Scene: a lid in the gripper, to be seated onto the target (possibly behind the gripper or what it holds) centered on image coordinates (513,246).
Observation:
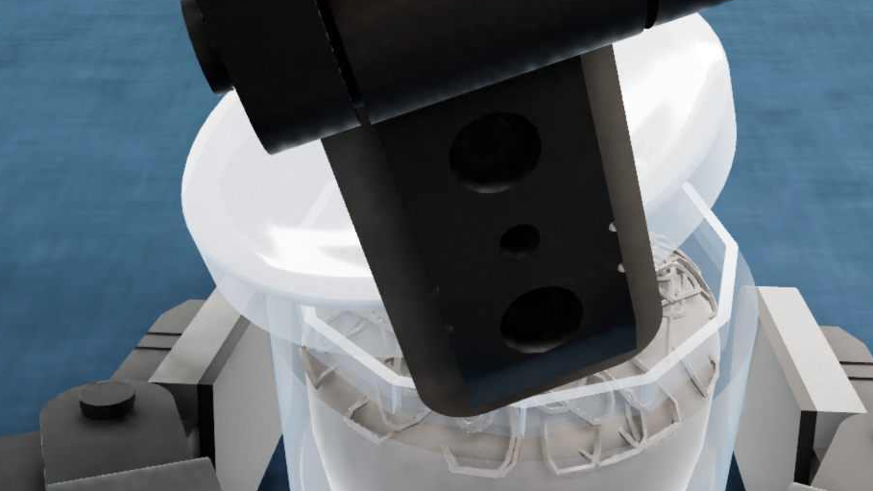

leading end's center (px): x=463, y=155
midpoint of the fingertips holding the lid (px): x=453, y=145
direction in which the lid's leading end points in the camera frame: [0.22, 0.79, 0.58]
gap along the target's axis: 13.9 mm
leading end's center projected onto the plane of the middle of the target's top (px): x=463, y=255
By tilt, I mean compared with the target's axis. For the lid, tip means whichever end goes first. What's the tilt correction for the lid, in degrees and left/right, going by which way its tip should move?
14° left
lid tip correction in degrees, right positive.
-14
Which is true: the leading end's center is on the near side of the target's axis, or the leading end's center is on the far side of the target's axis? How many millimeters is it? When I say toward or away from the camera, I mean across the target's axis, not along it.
near side, 1.9 mm
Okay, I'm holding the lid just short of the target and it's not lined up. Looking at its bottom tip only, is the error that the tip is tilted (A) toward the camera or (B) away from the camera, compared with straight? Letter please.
B
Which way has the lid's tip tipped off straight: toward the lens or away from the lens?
Away from the lens, by 4°.
